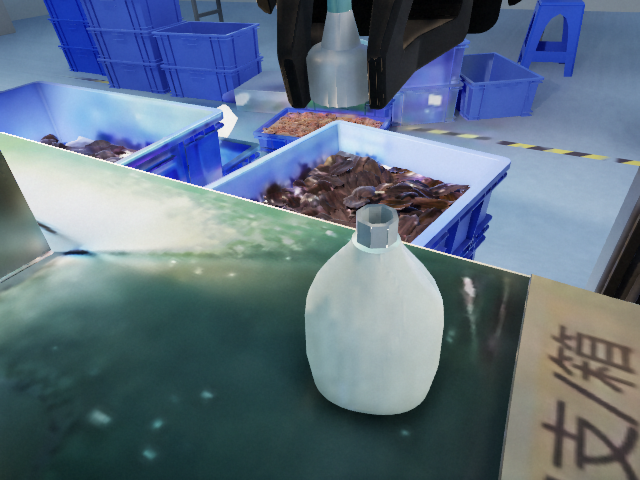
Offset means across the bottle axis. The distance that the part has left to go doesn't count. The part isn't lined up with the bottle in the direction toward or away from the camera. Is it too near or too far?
Too far
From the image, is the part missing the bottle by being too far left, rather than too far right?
Yes
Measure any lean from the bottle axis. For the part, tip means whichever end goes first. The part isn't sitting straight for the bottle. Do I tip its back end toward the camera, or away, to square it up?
Away
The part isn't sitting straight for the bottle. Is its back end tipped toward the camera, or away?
Toward
